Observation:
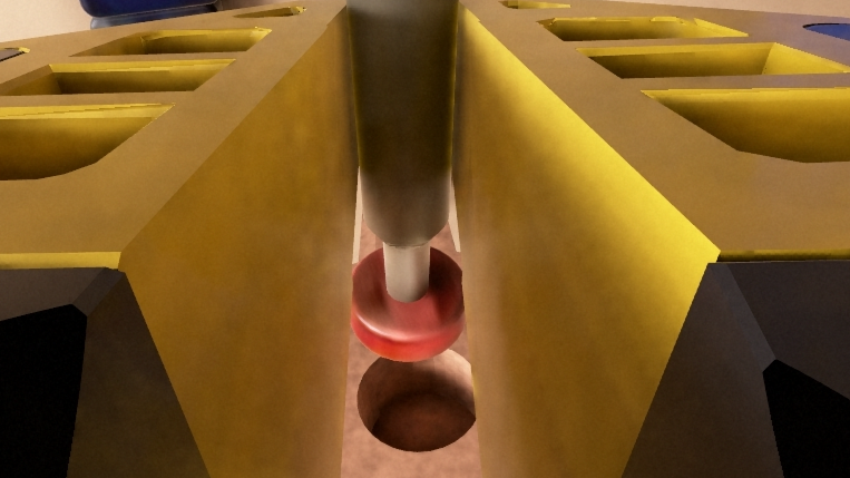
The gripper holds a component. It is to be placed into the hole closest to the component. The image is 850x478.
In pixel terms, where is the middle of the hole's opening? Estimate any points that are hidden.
(419,394)
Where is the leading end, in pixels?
(407,314)
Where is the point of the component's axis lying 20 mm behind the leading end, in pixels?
(406,216)
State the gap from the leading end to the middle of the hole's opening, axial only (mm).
20
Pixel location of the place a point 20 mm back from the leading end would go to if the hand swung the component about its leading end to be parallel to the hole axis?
(393,209)
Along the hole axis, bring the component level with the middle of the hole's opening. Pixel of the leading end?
(419,394)
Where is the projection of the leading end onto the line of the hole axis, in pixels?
(407,314)
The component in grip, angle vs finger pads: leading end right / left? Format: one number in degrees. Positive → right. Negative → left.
0
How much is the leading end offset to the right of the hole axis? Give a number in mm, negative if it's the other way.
0
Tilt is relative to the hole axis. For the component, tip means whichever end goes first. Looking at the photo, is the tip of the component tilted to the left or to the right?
To the left.
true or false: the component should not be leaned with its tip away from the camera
true
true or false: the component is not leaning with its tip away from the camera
false
